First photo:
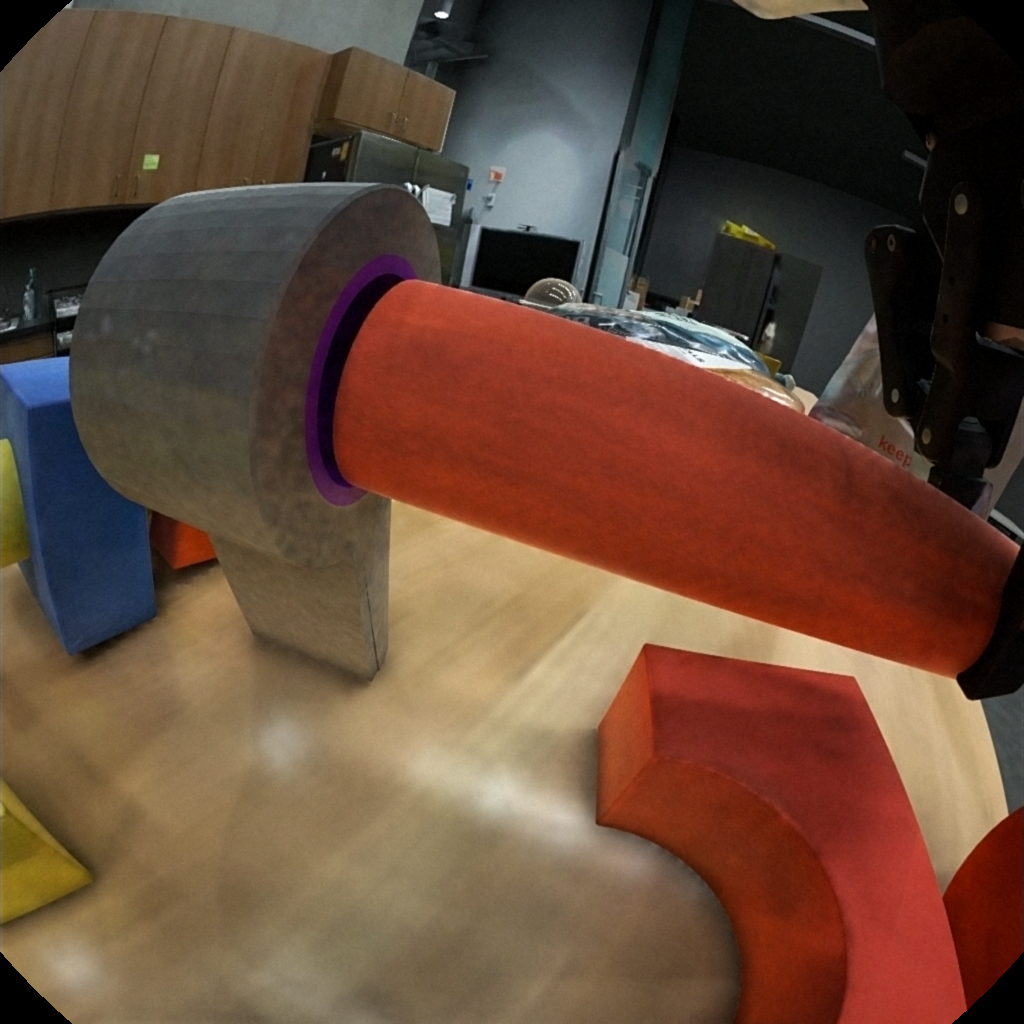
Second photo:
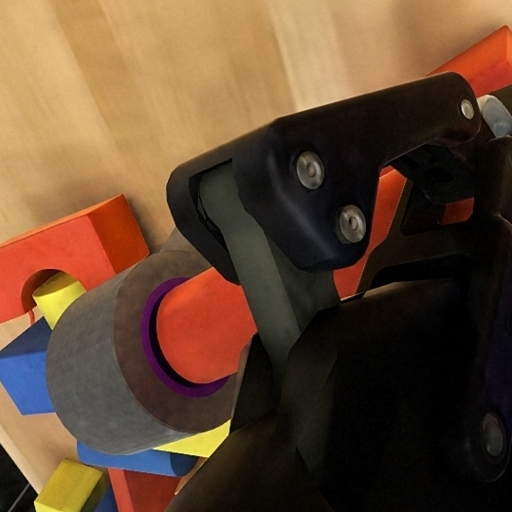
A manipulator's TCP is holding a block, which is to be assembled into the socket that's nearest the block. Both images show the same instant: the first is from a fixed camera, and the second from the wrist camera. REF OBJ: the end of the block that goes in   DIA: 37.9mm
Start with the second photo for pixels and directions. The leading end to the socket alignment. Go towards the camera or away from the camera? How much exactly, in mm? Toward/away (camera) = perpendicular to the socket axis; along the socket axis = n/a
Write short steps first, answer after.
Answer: The second photo: leading end at [195, 332], socket at [192, 334]
The first photo: leading end at [388, 383], socket at [375, 381]
Let g be the gap along the axis, d the offset away from the second photo's camera, and s the offset downward in the second photo
s ≈ -0.2 mm
In the second photo it looks 1.4 mm out along the axis: 0.66 g + 0.75 d = 1.4
In the first photo it looks 2.2 mm out along the axis: 0.92 g - 0.09 d - 0.38 s = 2.2
Solving: g = 2.3 mm, d = -0.2 mm
=> away, 0.2 mm
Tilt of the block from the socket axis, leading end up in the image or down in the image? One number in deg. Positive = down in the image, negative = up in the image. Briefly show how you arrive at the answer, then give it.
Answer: Leading end at [195, 332]
50 mm back along its center line: [296, 286]
If it were straight, that would be at [291, 290]
The difference has a component of 2.4 px up in the image
At about 3.01 px/mm, that's 2.4 / 3.01 = 0.8 mm
Its rear end leans asin(0.8 / 50) = 1° that way, so its leading end points down in the image
=> +1
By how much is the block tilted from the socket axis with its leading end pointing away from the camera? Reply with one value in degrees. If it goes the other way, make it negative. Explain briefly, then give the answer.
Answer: Leading end at [195, 332]
50 mm back along its center line: [296, 286]
If it were straight, that would be at [291, 290]
The difference has a component of 5.9 px away from the camera
At about 1.86 px/mm, that's 5.9 / 1.86 = 3.2 mm
Its rear end leans asin(3.2 / 50) = 4° that way, so its leading end points towards the camera
=> -4
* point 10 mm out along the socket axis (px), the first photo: [428, 392]
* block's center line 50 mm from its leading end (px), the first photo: [665, 473]
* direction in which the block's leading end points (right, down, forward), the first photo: [-0.95, -0.32, 0.04]
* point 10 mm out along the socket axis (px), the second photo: [209, 327]
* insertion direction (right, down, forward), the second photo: [-0.75, 0.44, 0.49]
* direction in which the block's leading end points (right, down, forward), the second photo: [-0.78, 0.45, 0.43]
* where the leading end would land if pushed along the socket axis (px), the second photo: [191, 334]
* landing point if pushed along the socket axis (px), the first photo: [376, 381]
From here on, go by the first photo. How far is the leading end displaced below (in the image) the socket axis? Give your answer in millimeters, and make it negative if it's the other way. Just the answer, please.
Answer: -0.2
